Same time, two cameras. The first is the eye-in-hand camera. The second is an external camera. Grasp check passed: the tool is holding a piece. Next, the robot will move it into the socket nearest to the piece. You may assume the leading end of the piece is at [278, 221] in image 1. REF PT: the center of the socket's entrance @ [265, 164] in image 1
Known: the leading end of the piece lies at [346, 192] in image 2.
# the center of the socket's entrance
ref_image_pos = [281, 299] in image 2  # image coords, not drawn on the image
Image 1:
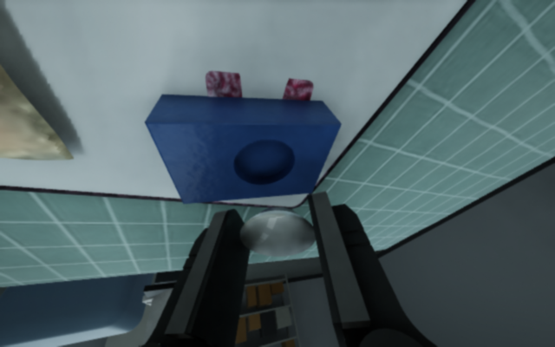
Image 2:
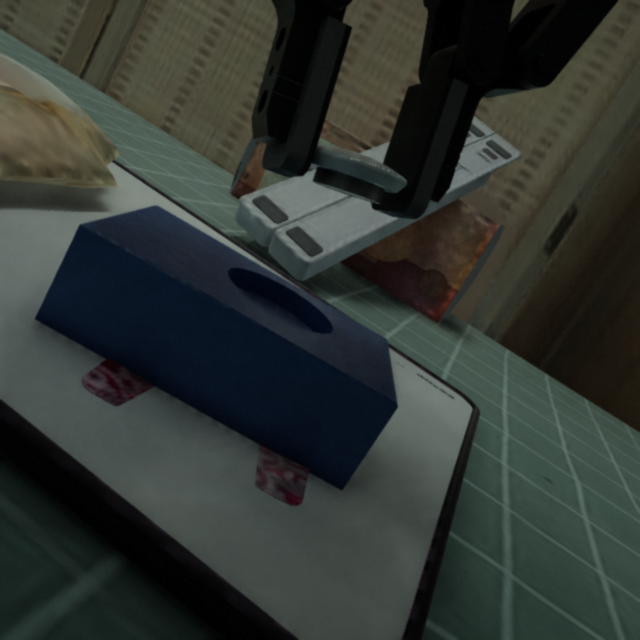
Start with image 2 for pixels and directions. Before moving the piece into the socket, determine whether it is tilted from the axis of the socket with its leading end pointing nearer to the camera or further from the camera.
Nearer
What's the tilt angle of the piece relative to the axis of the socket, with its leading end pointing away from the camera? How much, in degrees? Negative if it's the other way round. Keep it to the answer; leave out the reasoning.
-6
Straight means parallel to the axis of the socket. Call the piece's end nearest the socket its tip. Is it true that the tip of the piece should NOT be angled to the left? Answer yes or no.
no
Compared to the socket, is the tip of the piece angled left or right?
Right.
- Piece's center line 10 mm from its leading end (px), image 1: [277, 244]
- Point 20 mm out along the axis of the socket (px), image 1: [271, 193]
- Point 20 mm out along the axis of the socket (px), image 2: [317, 239]
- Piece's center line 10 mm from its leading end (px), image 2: [358, 156]
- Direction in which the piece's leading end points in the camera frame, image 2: [-0.31, 0.94, 0.15]
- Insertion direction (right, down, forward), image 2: [-0.50, 0.83, 0.24]
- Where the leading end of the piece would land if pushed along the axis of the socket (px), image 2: [283, 300]
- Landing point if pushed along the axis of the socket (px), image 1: [266, 164]
